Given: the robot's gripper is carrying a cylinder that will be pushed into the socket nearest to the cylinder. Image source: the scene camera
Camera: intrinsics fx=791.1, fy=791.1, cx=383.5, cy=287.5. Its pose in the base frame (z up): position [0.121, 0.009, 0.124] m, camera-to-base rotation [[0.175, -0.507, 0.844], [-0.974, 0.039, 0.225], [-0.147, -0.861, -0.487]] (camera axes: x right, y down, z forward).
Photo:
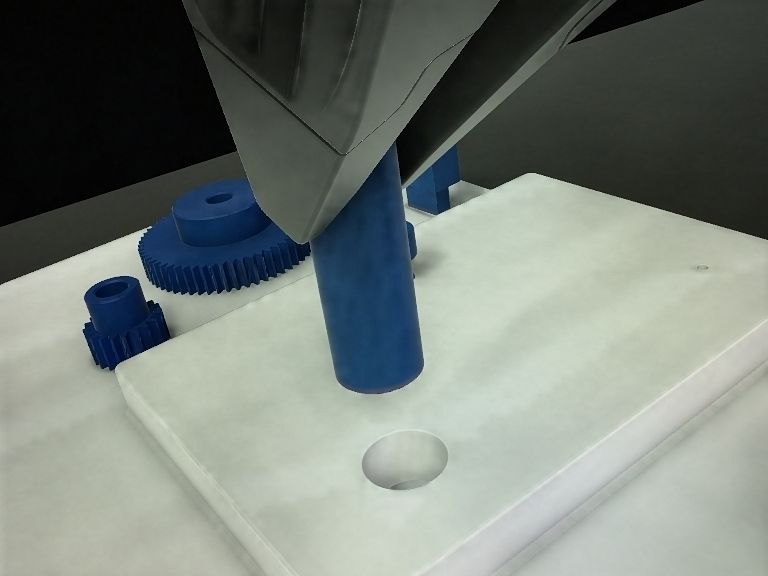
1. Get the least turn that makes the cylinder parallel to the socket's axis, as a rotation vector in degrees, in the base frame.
[-1, -1, 0]

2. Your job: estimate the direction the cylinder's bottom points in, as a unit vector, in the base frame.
[-0.02, 0.01, -1.00]

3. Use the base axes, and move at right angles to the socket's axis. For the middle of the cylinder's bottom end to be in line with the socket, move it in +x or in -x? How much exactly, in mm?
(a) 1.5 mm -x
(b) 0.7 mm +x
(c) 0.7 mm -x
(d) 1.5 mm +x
d

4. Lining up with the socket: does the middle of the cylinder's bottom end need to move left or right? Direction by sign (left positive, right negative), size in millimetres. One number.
-1.6

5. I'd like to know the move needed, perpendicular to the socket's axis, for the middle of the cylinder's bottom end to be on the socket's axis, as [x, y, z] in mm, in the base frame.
[1.5, -1.3, 0.0]

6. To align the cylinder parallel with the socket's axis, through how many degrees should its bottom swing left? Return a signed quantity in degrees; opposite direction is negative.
-1.0

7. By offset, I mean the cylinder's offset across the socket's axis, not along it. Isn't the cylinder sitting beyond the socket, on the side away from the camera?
No

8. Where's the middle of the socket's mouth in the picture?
[404, 458]

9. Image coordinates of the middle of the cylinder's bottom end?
[379, 369]

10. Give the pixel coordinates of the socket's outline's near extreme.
[410, 488]

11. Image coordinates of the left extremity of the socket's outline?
[362, 465]

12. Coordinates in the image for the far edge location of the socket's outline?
[399, 430]

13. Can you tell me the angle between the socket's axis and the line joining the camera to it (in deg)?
48.6°

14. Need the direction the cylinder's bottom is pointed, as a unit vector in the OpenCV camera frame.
[0.13, 0.87, 0.47]

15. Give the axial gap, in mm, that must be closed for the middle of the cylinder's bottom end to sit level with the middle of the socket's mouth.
22.5 mm

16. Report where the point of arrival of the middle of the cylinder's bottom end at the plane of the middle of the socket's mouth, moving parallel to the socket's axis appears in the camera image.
[397, 463]

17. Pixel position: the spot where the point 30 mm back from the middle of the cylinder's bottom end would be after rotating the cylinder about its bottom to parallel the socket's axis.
[352, 218]
